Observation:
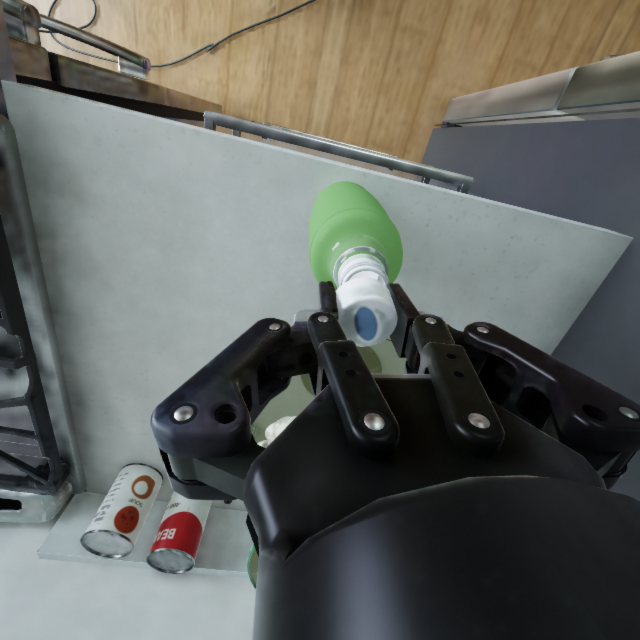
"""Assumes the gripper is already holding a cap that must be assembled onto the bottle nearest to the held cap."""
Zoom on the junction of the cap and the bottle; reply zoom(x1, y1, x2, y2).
zoom(300, 240, 400, 340)
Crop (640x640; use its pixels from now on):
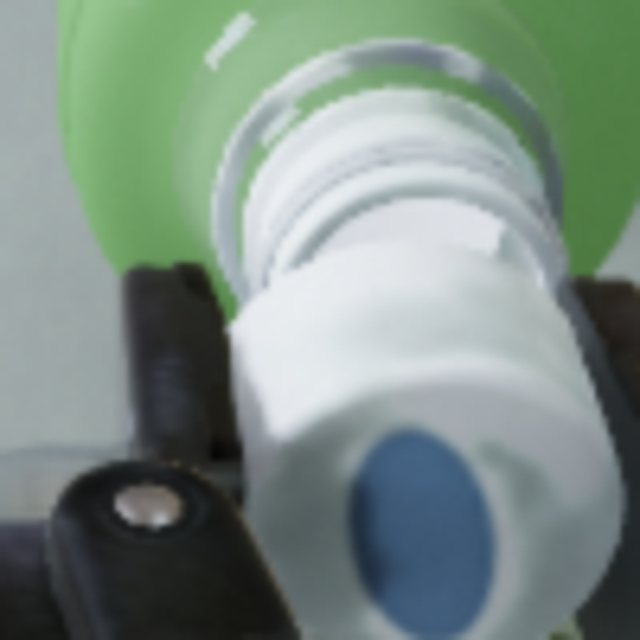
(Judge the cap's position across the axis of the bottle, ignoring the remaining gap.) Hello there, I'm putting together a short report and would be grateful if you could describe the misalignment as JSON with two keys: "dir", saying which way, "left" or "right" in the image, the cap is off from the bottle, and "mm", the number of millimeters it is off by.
{"dir": "left", "mm": 4.2}
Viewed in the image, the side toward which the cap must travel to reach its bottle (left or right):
Right
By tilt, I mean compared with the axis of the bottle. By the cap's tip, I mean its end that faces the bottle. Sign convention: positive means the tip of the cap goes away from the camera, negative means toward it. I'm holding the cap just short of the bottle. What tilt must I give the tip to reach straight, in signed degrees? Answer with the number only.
9
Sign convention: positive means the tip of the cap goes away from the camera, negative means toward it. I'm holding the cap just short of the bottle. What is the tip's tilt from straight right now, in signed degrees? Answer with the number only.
-9
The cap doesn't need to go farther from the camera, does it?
Yes, it does.
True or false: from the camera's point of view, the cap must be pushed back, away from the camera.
True
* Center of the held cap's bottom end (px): (389, 403)
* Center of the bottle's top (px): (418, 319)
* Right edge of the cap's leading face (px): (578, 350)
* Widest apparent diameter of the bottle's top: 301 px
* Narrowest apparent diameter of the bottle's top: 267 px
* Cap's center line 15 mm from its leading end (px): (419, 523)
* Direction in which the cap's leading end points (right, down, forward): [-0.04, -0.62, 0.78]
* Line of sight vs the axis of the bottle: 26 degrees
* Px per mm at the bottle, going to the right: 11.7
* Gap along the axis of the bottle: 19.4 mm
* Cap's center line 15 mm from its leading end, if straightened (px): (414, 497)
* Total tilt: 9 degrees
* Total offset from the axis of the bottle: 5.1 mm
